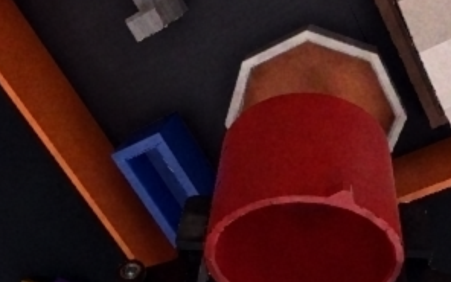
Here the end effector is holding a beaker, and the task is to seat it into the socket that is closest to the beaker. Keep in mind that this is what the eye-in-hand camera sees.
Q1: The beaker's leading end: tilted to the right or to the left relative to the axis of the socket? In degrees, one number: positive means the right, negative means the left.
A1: -8

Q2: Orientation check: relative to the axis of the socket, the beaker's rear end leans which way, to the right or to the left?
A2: right

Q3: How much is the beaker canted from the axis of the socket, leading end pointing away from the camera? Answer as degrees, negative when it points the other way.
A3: -17

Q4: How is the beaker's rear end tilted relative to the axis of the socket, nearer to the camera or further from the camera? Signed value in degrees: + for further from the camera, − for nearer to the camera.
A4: 17

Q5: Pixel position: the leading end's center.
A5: (305, 157)

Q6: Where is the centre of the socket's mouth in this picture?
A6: (313, 121)

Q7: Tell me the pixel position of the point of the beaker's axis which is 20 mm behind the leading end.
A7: (304, 202)

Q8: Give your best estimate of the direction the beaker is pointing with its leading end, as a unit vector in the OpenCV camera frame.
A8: [0.03, -0.69, 0.72]

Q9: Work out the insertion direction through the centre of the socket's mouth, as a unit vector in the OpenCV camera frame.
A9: [0.12, -0.43, 0.90]

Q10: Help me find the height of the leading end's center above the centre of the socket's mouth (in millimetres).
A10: 32.7

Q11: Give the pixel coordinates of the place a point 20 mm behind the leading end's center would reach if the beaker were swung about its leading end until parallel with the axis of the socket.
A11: (299, 186)

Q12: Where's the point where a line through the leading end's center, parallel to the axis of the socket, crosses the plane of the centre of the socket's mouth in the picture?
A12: (313, 120)

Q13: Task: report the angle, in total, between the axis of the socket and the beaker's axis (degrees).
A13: 19
